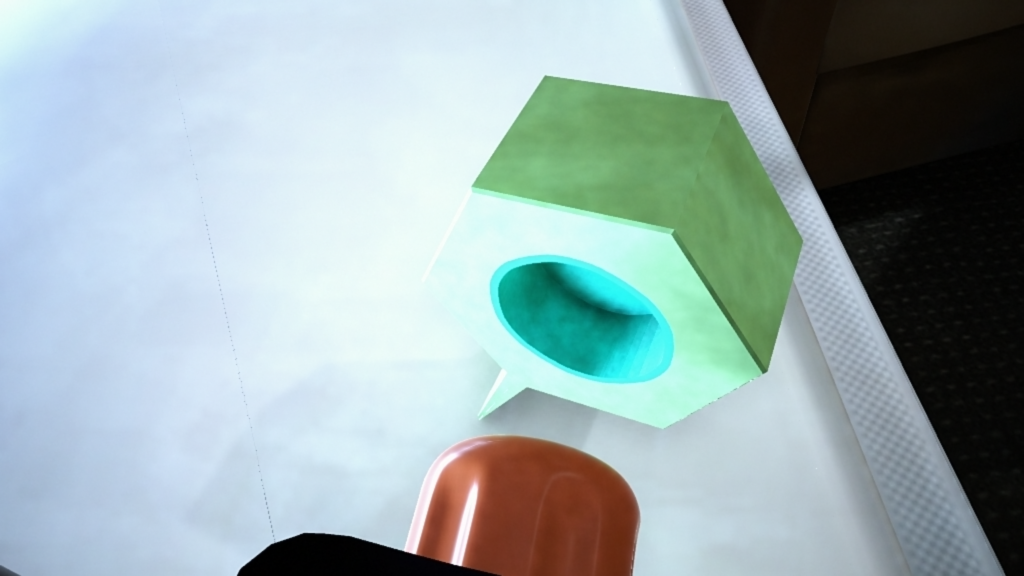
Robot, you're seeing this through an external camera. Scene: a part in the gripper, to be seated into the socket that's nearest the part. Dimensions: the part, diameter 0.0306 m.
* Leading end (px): x=537, y=470
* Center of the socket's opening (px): x=578, y=324
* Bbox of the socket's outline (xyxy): [497, 261, 664, 378]
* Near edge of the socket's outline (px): x=599, y=274
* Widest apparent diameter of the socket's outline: 180 px
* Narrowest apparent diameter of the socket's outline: 98 px
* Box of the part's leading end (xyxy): [445, 427, 633, 506]
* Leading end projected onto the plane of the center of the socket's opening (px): x=612, y=302
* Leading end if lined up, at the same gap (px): x=504, y=482
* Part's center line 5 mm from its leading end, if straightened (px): x=523, y=501
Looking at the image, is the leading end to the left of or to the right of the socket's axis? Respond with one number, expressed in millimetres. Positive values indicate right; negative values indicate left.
3.8
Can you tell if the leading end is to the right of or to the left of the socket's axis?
Right
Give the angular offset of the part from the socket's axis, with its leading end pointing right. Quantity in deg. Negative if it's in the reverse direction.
-13
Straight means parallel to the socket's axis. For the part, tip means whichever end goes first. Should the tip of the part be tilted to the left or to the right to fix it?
The tip should be tilted to the right.
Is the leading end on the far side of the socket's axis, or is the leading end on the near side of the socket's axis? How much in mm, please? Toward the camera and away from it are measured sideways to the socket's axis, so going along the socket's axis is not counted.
Near side, 10.3 mm
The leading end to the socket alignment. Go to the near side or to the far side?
Far side
